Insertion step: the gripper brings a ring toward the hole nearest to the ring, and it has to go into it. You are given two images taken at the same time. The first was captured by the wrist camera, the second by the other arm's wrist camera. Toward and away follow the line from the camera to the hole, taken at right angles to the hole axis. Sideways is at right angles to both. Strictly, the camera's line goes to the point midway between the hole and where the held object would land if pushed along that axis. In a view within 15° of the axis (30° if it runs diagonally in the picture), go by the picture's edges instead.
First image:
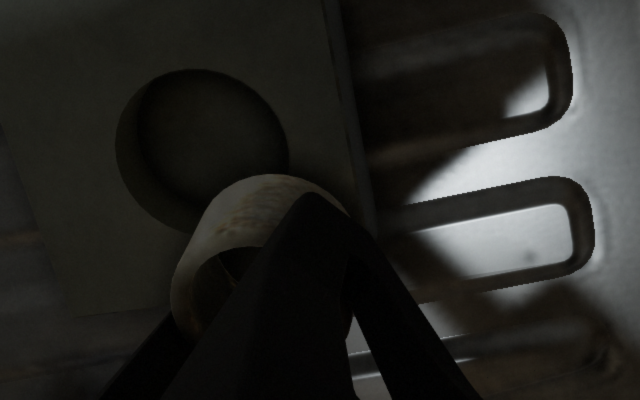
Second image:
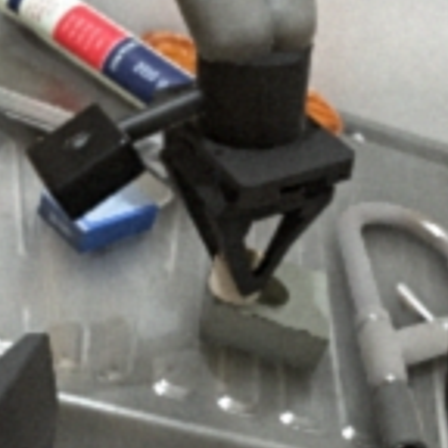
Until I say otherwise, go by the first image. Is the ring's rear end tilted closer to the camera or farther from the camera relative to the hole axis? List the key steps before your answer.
Leading end at (279, 244)
10 mm back along its center line: (270, 274)
If it were straight, that would be at (271, 269)
The difference has a component of 5.2 px farther from the camera
At about 5.17 px/mm, that's 5.2 / 5.17 = 1.0 mm
Its rear end leans asin(1.0 / 10) = 6° that way, so its leading end points closer to the camera
Answer: farther

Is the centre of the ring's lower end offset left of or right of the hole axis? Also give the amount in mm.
19.5 mm right

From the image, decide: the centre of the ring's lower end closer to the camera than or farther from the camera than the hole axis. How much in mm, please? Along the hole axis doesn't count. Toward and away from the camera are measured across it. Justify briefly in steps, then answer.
The first image: leading end at (279, 244), hole at (201, 156)
The second image: leading end at (234, 288), hole at (264, 288)
Let g be the gap along the axis, d the offset away from the first image's camera, and s the offset to the right in the first image
s ≈ 19.5 mm
In the first image it looks 4.7 mm out along the axis: 0.4 g + 0.9 d - 0.17 s = 4.7
In the second image it looks -7.0 mm out along the axis: 0.82 g + 0.24 d - 0.52 s = -7.0
Solving: g = 1.4 mm, d = 8.3 mm
Answer: 8.3 mm farther
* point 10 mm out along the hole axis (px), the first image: (187, 176)
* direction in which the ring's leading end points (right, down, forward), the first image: [0.11, -0.47, 0.88]
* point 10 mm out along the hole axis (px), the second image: (270, 275)
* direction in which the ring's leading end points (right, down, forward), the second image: [-0.24, 0.90, 0.36]
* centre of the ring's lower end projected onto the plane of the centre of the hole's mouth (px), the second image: (233, 290)
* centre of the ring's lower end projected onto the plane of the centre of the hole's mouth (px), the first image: (280, 240)
